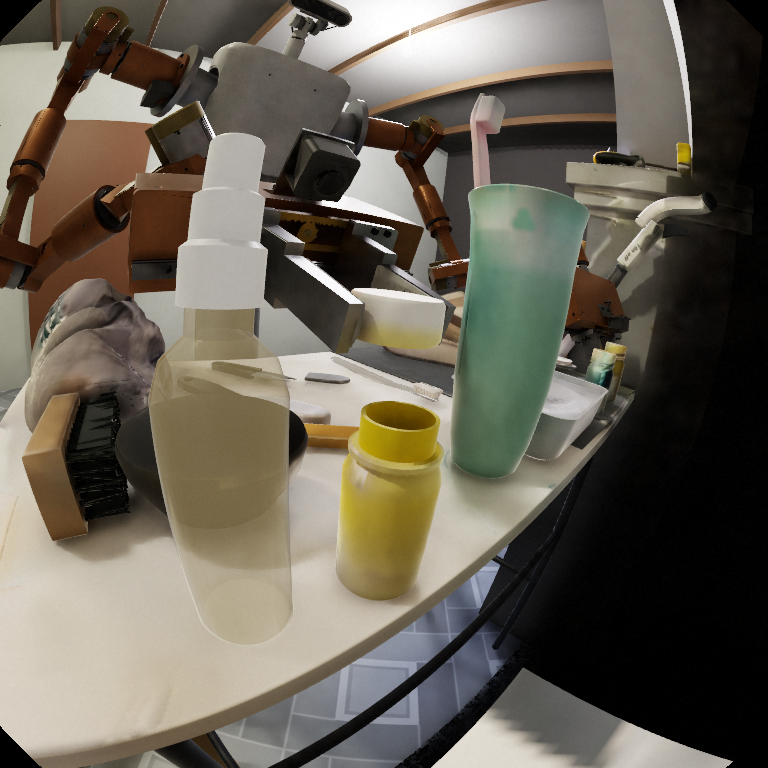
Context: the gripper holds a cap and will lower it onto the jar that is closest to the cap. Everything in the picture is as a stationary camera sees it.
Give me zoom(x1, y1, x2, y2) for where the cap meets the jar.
zoom(300, 250, 530, 480)
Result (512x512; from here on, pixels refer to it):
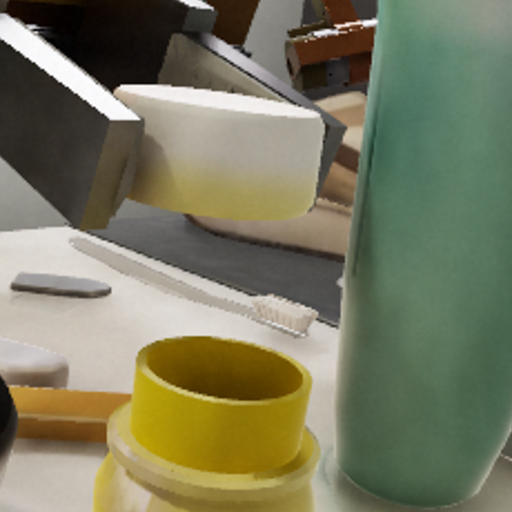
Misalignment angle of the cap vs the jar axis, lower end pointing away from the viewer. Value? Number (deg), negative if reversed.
+2
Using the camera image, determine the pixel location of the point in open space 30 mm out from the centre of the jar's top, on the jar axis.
[254, 161]
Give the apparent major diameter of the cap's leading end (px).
215
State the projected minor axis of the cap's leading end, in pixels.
43
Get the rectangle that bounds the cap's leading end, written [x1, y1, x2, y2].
[99, 170, 312, 222]
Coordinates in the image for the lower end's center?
[206, 193]
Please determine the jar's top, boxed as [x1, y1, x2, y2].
[136, 335, 312, 405]
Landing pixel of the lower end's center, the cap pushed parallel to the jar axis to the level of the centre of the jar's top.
[186, 345]
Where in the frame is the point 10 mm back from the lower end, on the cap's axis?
[215, 125]
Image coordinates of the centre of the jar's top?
[224, 367]
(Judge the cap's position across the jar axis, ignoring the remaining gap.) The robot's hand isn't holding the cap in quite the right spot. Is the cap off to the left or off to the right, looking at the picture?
It's off to the left.
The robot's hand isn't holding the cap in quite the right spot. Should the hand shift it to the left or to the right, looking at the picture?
It should shift it to the right.
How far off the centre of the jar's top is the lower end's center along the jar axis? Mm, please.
23.7 mm
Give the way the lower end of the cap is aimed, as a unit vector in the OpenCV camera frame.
[-0.13, 0.94, 0.33]
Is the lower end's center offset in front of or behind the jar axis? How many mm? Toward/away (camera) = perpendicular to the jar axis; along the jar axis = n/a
7.1 mm behind
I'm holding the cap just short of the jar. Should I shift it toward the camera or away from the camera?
I should shift it toward the camera.
